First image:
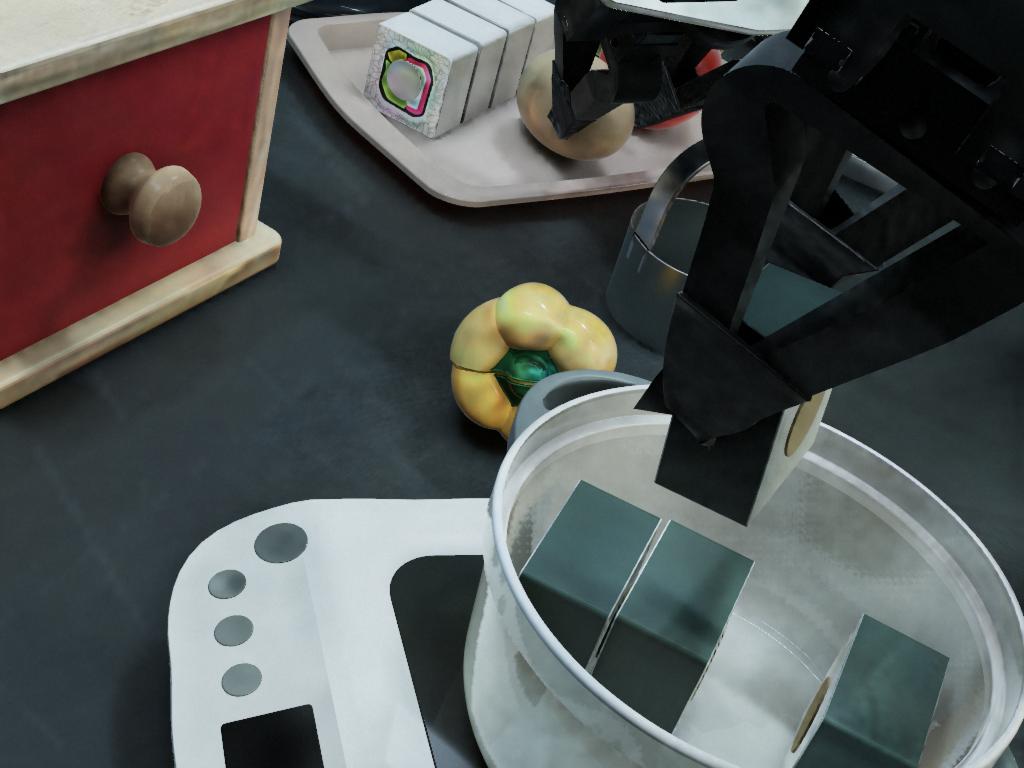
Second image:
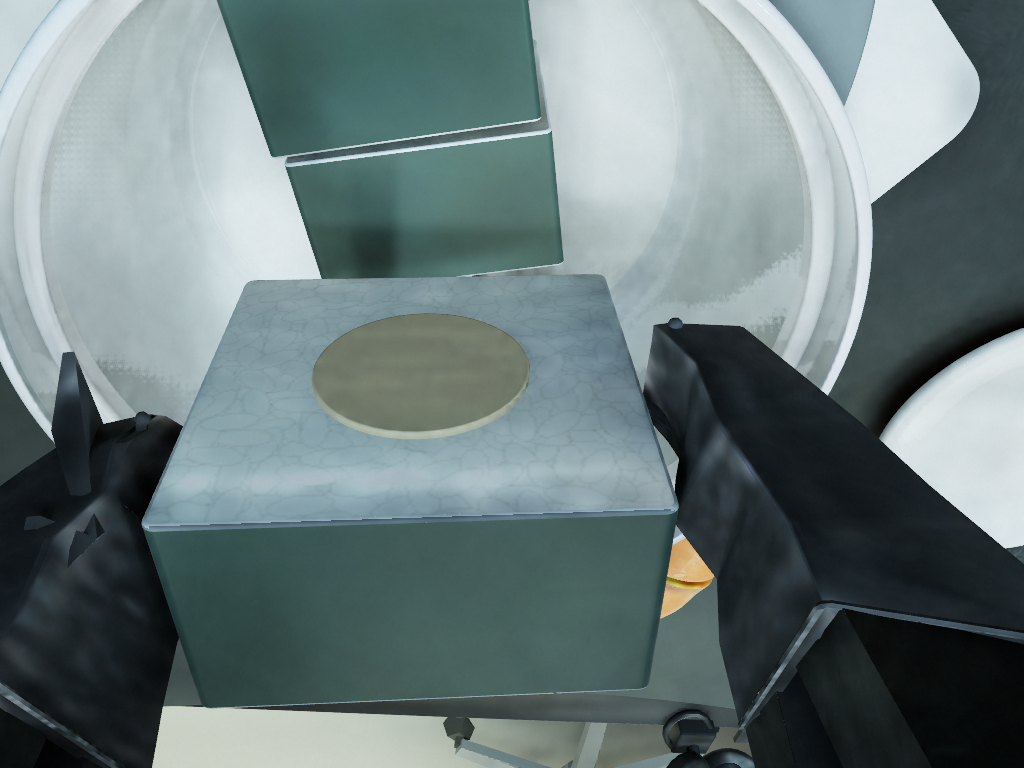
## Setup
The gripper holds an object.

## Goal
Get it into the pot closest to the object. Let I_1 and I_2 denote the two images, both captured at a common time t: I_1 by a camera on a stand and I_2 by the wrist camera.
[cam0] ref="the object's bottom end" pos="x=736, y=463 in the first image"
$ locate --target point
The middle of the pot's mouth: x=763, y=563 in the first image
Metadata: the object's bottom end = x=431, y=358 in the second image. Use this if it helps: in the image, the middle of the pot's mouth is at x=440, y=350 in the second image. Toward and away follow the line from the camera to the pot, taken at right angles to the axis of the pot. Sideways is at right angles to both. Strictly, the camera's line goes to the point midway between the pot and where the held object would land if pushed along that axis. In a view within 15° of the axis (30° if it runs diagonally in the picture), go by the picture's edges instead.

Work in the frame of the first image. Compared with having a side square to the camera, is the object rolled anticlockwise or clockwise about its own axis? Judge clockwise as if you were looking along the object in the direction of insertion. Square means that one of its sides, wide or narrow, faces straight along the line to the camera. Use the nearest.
clockwise
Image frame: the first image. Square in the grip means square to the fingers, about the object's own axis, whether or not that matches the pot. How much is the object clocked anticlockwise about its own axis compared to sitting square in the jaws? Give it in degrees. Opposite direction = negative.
-4
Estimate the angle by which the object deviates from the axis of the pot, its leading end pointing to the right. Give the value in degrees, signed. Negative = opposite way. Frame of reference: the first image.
6
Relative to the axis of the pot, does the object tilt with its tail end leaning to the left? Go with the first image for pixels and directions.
yes
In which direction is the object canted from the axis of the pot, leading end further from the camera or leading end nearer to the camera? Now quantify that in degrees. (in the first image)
1 deg nearer
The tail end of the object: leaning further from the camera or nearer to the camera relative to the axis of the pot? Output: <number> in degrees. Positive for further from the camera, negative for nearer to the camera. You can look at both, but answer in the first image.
1
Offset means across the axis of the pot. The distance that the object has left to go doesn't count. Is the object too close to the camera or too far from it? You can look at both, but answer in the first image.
Too far
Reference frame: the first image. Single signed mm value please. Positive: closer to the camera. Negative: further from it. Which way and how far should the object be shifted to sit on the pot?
2
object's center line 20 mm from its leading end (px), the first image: x=760, y=382
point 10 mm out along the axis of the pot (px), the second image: x=438, y=399
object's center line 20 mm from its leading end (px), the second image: x=427, y=478
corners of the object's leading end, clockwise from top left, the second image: x=246, y=279, x=604, y=272, x=592, y=427, x=275, y=435
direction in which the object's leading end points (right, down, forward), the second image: [-0.06, -0.57, 0.82]
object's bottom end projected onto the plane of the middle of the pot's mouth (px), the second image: x=435, y=265
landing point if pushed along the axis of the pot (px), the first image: x=706, y=529
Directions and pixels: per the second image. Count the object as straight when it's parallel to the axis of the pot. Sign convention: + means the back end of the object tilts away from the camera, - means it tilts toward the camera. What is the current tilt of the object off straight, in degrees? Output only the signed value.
-6
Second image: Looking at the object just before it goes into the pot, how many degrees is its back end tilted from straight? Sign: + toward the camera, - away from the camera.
+6°
